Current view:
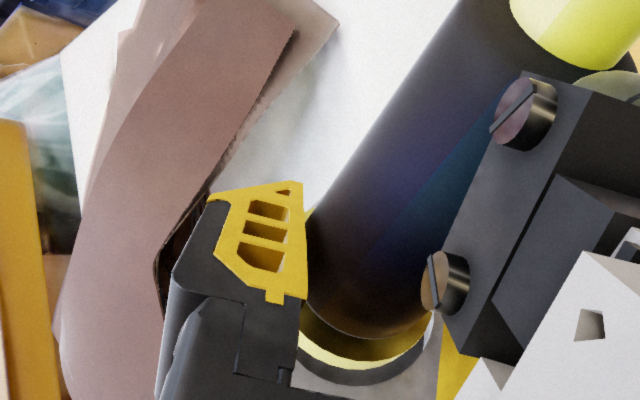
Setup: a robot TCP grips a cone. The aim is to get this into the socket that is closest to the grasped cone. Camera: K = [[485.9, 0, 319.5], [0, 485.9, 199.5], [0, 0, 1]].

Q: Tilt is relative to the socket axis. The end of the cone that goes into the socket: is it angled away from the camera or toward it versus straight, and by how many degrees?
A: Toward the camera, 2°
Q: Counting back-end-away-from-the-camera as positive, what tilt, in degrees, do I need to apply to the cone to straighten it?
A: -2 degrees
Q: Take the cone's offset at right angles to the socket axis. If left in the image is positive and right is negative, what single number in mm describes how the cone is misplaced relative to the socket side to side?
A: +2.4 mm
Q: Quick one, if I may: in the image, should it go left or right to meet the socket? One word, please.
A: right
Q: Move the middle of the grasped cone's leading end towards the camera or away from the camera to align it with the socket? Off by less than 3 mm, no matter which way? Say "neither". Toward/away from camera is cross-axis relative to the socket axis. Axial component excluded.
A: neither
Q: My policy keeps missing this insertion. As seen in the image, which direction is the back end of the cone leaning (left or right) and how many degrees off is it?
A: Right, 20 degrees
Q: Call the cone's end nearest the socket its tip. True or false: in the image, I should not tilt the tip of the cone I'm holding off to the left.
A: True
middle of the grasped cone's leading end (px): (348, 285)
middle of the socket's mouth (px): (354, 304)
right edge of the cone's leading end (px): (423, 297)
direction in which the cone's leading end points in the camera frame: [-0.29, 0.54, 0.79]
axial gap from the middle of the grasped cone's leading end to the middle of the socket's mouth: 16.2 mm
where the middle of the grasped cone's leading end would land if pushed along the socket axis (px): (348, 301)
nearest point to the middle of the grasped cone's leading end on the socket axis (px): (355, 288)
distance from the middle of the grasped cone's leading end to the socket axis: 2.7 mm
